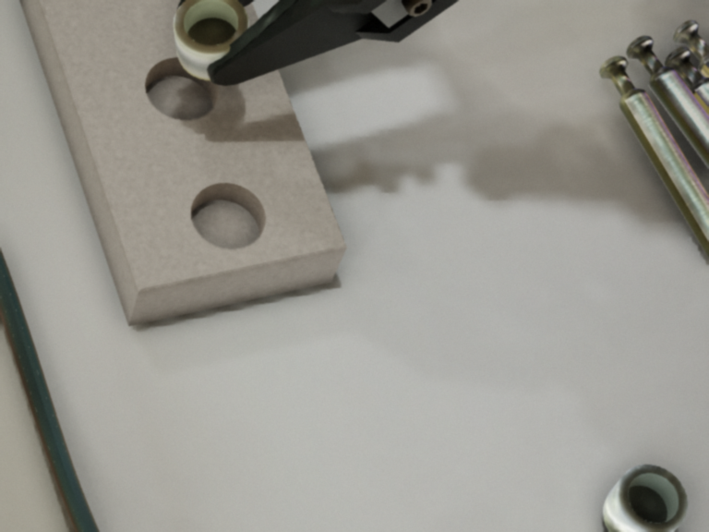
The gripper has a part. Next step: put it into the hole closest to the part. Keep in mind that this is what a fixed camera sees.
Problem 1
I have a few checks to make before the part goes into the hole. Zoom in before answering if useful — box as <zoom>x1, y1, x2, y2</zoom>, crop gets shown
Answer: <zoom>150, 10, 320, 180</zoom>
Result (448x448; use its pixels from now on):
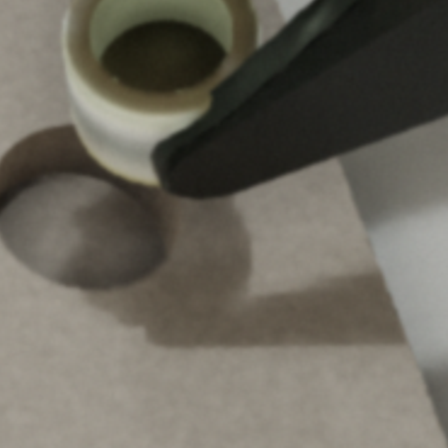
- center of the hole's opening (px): [85, 206]
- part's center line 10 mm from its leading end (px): [162, 44]
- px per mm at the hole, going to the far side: 10.4
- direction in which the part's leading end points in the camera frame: [-0.02, 0.45, 0.89]
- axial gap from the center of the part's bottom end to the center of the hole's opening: 16 mm
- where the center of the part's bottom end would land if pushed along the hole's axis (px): [133, 231]
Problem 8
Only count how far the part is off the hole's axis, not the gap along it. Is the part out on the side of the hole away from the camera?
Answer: No
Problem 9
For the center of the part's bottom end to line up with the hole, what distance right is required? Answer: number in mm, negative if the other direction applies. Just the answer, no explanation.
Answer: -4
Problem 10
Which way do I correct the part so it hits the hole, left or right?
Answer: left
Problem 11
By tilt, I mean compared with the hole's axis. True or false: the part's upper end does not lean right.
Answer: true
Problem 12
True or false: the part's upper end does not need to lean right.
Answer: false
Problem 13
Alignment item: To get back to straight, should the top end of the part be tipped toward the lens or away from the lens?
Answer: The top end should be tipped 4.4° away from the lens.
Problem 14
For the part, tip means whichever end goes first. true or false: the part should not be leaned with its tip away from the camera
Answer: true
